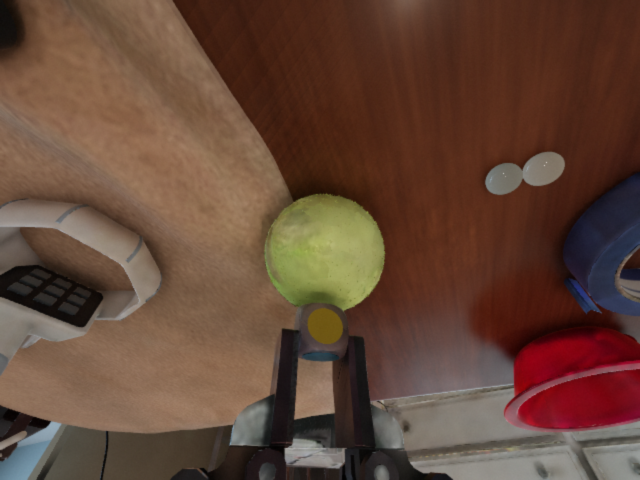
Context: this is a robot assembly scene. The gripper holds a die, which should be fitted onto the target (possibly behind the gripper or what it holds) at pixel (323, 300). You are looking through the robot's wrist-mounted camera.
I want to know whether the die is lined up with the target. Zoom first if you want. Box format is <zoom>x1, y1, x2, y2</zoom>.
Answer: <zoom>250, 260, 390, 400</zoom>
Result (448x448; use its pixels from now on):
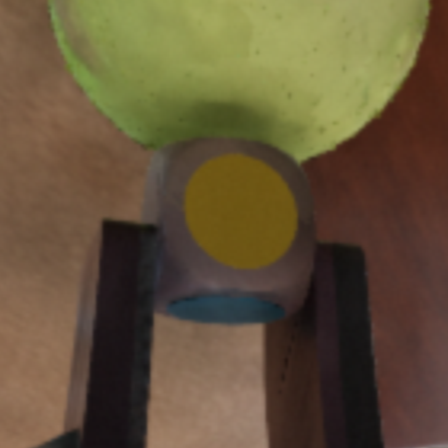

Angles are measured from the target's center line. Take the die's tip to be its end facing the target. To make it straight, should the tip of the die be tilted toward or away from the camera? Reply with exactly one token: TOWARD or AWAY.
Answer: AWAY

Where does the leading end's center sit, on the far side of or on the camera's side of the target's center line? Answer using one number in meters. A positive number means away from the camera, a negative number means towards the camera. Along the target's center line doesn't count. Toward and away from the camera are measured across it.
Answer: -0.003

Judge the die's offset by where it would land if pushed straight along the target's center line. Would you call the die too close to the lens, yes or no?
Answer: Yes

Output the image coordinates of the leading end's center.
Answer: (221, 161)

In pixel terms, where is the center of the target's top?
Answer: (235, 130)

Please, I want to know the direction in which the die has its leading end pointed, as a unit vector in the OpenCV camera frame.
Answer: [0.02, -0.82, 0.57]

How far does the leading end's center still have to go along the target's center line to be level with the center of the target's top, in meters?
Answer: 0.007 m

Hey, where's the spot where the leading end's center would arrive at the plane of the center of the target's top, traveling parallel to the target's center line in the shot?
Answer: (222, 118)
